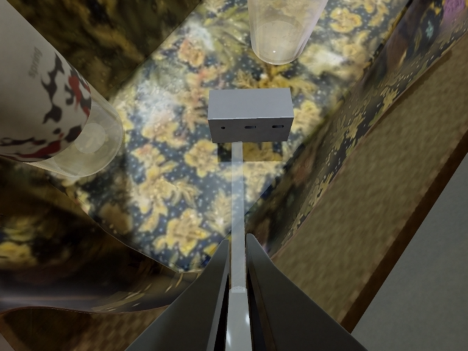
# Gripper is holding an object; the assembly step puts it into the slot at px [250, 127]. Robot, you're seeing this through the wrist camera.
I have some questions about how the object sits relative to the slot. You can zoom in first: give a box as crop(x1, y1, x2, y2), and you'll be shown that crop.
crop(180, 110, 280, 210)
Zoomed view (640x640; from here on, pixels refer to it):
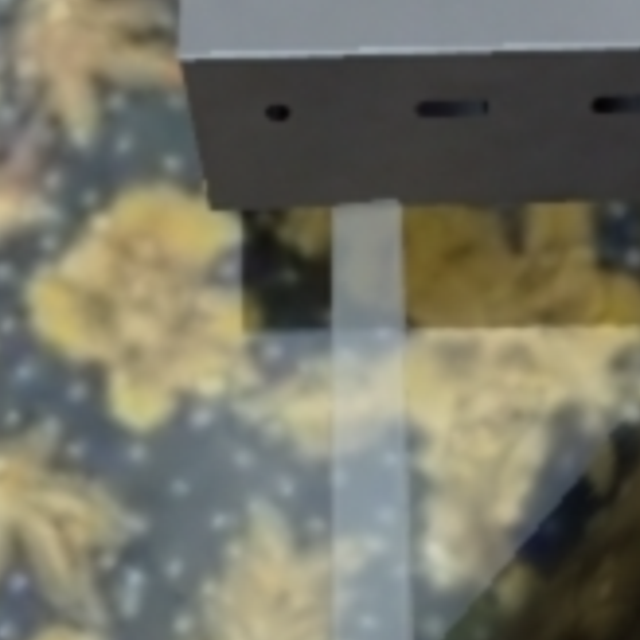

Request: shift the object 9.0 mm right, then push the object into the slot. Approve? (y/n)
No. Twist the object 8.6° clockwise, as seen from its back end. Then make that move, and slide it straight in.
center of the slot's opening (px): (452, 108)
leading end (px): (366, 205)
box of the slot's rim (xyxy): [415, 99, 489, 117]
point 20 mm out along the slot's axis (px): (460, 272)
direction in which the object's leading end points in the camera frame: [-0.01, -0.89, 0.45]
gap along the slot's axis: 11.9 mm
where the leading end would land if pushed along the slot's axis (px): (365, 110)
